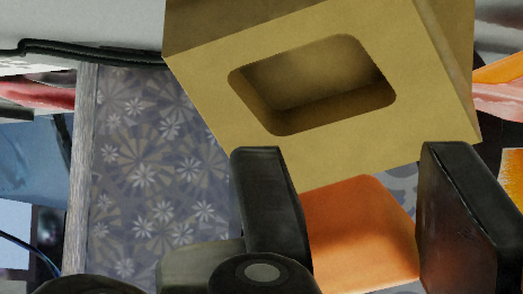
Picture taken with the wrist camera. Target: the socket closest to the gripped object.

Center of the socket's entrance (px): (311, 87)
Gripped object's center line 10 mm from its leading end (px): (339, 262)
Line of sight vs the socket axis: 42°
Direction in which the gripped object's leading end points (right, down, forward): [0.06, -0.67, 0.74]
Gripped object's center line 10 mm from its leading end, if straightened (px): (338, 260)
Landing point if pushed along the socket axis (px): (323, 86)
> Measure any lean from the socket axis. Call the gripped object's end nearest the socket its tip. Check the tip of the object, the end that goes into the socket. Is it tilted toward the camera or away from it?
Toward the camera
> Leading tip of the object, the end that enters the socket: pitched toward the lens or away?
Toward the lens
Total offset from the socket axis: 2.2 mm
